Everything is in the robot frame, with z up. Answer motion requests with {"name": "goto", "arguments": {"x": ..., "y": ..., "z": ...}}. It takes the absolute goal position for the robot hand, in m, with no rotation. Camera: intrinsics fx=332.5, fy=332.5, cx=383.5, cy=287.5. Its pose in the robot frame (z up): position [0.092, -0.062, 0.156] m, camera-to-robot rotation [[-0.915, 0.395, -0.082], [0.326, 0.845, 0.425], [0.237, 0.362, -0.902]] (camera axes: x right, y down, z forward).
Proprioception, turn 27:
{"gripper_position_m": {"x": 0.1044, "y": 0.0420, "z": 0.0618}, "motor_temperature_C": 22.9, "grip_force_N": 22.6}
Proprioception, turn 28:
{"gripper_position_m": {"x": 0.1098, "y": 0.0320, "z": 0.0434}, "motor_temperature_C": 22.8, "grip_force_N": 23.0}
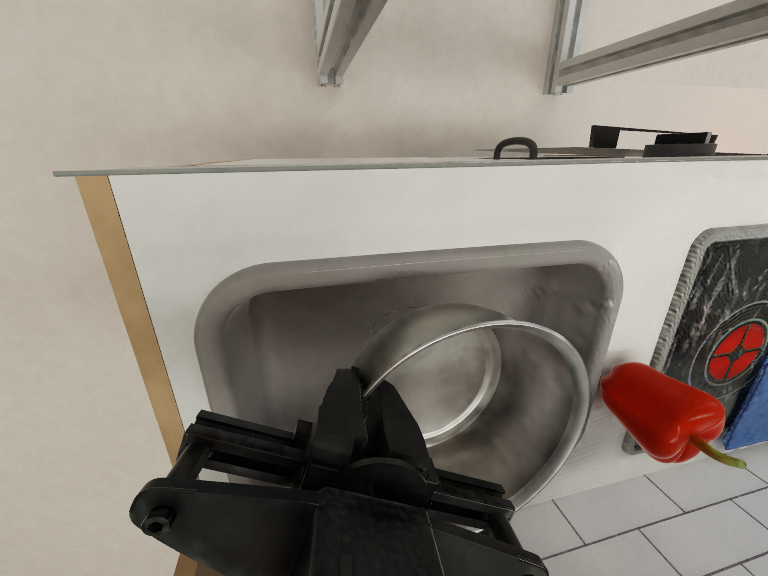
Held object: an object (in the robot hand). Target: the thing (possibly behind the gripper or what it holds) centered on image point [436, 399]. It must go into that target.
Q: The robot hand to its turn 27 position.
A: {"name": "goto", "arguments": {"x": 0.1044, "y": 0.0420, "z": 0.0618}}

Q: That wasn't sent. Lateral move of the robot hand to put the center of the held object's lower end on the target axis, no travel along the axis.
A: {"name": "goto", "arguments": {"x": 0.1077, "y": 0.0558, "z": 0.0434}}

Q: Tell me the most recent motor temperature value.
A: 22.8 C
